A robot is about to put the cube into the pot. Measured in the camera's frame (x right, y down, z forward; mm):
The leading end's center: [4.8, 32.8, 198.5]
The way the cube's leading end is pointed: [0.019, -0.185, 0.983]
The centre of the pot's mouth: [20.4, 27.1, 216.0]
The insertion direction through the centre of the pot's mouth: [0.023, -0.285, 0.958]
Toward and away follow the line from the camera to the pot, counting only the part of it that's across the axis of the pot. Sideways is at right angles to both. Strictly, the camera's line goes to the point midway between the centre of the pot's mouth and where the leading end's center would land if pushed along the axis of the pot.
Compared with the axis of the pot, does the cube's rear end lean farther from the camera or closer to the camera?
Closer

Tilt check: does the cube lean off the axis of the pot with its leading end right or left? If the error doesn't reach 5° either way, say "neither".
neither

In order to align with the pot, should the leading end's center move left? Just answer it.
No
